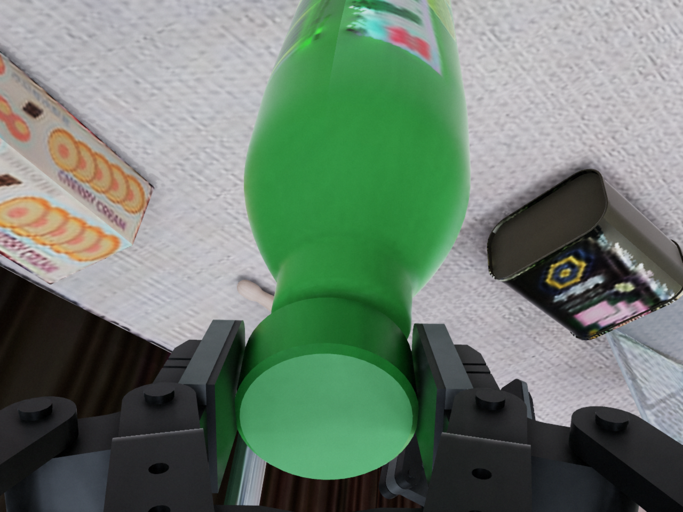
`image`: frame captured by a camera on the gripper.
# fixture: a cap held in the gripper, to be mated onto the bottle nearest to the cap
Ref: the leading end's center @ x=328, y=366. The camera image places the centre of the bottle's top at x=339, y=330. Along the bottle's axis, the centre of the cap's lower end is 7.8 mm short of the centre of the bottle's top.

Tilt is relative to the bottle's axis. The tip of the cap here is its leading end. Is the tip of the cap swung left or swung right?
It's swung left.

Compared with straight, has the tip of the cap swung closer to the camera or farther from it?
farther

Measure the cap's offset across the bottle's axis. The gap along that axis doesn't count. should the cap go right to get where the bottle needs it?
yes

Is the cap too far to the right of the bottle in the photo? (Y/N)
N

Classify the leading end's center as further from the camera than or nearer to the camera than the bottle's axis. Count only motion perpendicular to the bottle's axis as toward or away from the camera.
Further

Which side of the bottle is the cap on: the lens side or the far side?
the far side
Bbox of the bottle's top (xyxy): [271, 286, 409, 369]
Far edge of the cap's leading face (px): x=322, y=427
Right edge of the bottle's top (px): x=409, y=338
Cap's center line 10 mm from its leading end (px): x=327, y=396
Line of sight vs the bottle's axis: 54 degrees
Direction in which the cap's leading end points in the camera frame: [0.01, -0.52, 0.85]
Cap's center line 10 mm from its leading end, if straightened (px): x=323, y=404
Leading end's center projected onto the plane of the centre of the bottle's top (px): x=331, y=339
